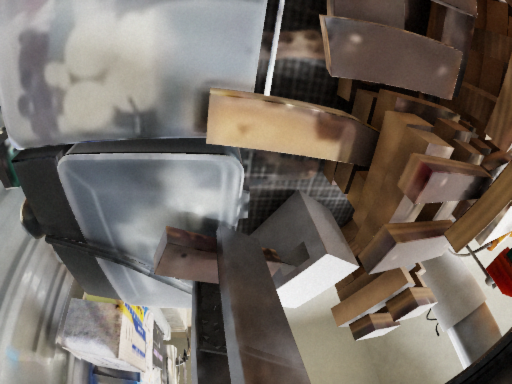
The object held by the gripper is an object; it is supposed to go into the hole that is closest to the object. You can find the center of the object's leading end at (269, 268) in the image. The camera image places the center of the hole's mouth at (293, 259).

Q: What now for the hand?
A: Swing the object's tail end 8 degrees up in the image, pivoting on its leading end. Twist it 11 degrees clockwise, as seen from its tail end. Move the object 10 mm up in the image and 4 mm toward the camera. Then slide it straight in.
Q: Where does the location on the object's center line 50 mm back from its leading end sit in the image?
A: (192, 257)
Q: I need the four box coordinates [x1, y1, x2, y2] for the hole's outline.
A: [278, 240, 310, 277]
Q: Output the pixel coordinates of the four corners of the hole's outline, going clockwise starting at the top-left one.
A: (278, 260), (303, 240), (310, 257), (283, 277)
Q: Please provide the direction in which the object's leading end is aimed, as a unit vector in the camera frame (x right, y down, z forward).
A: [0.79, 0.29, 0.54]
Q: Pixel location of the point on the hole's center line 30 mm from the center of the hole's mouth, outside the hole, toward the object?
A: (257, 246)
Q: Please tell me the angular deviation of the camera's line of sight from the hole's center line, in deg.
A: 45 degrees
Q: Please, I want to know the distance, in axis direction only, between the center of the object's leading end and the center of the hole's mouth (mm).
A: 14 mm
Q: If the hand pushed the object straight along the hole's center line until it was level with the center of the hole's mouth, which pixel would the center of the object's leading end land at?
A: (284, 273)
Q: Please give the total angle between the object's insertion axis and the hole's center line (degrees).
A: 8 degrees
